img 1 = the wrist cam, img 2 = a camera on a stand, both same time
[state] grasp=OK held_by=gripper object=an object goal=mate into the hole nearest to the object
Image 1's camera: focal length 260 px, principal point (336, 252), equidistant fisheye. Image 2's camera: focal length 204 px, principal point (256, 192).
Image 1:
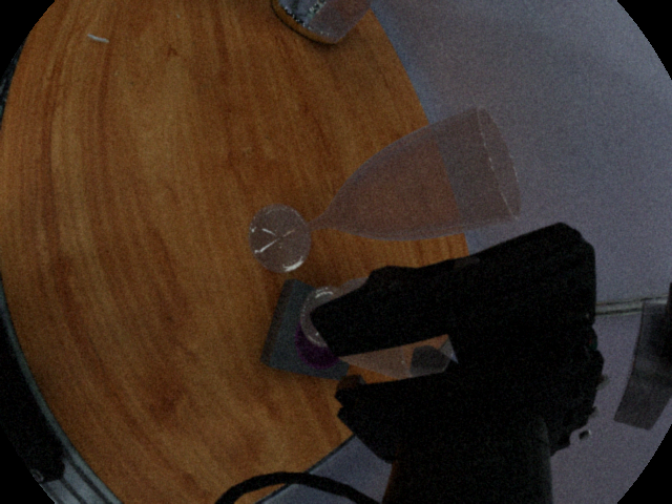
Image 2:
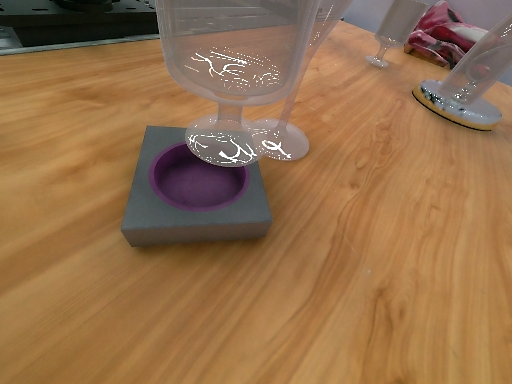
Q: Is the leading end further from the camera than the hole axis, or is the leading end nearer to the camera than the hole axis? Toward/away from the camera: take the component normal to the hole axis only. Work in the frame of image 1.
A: Nearer
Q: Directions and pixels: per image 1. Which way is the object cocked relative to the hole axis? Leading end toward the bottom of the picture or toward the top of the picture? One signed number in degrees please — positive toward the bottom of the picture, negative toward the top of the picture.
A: -1
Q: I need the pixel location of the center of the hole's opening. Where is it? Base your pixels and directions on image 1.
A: (324, 336)
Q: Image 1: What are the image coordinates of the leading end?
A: (326, 316)
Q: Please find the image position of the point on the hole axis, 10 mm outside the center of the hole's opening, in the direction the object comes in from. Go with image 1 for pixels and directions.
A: (330, 338)
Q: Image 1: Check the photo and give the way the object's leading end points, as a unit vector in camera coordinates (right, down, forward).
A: [-0.60, 0.11, 0.79]
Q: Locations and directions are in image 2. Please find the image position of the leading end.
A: (227, 140)
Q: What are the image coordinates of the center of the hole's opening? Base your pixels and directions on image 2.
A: (202, 170)
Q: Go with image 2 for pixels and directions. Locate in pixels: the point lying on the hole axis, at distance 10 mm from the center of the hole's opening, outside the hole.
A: (202, 160)
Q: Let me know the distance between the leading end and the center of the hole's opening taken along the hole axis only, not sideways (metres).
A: 0.015
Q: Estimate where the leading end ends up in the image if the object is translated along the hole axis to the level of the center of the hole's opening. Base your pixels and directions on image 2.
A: (226, 156)
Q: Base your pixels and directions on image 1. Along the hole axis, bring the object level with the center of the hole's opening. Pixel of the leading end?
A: (317, 315)
